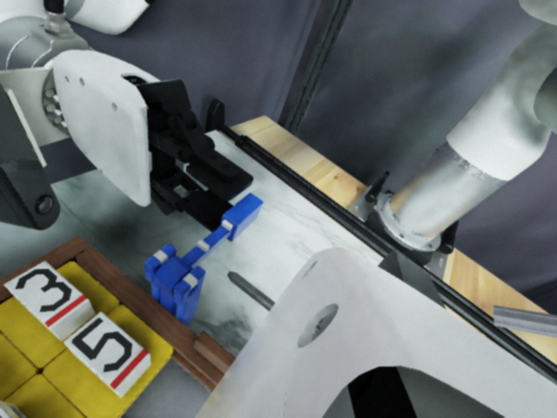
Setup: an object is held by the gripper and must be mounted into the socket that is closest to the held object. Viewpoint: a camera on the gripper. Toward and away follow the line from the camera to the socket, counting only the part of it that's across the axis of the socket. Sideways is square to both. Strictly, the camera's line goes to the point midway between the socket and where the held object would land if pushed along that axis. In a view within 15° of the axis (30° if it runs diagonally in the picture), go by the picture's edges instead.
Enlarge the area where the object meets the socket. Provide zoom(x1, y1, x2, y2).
zoom(160, 200, 270, 310)
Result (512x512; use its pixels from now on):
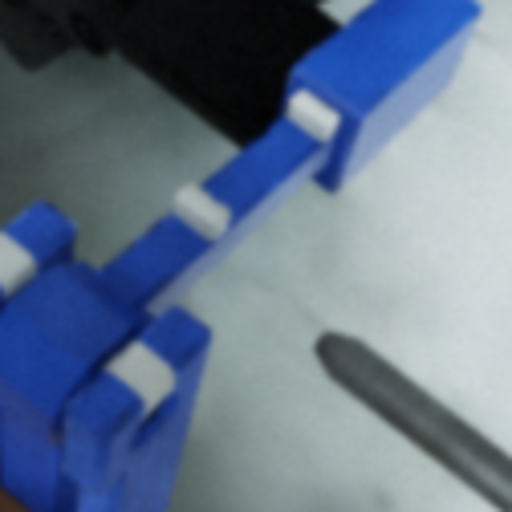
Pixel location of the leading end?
(319, 339)
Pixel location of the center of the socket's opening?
(154, 420)
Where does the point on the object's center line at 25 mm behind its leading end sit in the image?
(474, 459)
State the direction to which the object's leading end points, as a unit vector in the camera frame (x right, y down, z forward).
[-0.81, -0.57, 0.16]
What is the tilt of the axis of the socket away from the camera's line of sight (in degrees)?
77 degrees
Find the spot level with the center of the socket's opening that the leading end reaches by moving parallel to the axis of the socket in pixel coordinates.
(256, 289)
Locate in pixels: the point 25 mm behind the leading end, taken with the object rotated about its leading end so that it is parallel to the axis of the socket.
(474, 460)
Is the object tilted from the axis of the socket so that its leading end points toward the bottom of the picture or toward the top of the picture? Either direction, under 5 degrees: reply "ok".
ok
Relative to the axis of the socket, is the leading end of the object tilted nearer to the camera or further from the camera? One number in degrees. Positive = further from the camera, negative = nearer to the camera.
0
